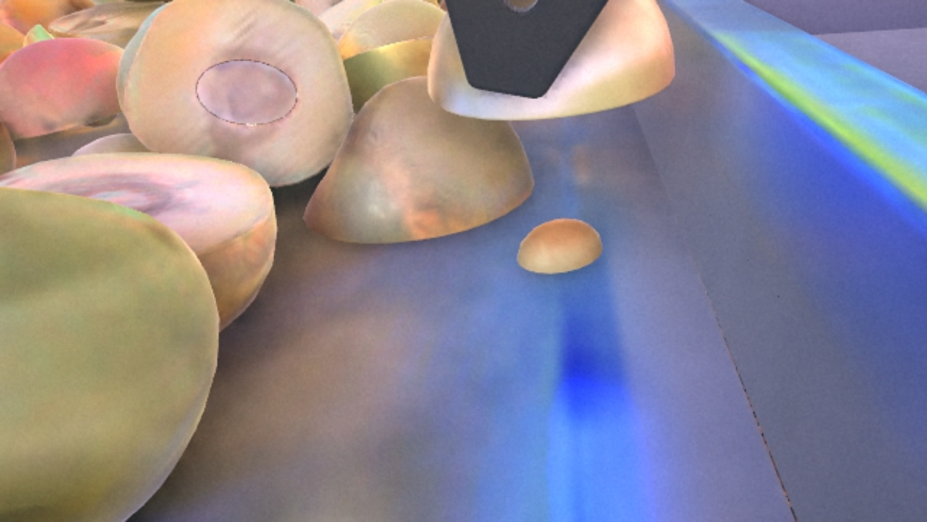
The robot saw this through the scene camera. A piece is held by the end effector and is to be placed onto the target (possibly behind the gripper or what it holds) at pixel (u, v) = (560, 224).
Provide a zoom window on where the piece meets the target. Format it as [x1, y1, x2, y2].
[340, 0, 730, 390]
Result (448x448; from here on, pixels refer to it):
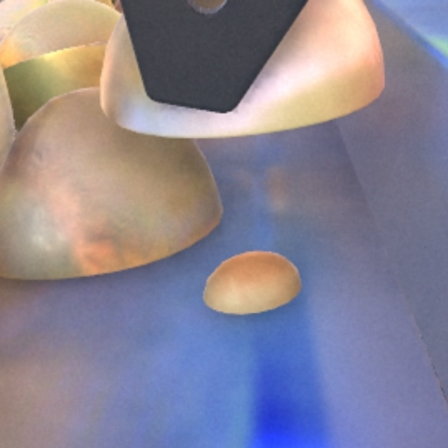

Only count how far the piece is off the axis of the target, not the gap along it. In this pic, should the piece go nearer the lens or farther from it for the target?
Nearer

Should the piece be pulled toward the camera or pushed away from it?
pulled

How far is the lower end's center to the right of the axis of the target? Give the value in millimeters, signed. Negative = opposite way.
-3.5

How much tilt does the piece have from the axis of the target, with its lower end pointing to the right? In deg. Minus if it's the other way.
2
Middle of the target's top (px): (252, 258)
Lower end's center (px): (235, 91)
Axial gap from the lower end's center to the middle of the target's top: 35.6 mm
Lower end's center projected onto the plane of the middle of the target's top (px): (237, 247)
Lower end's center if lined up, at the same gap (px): (253, 98)
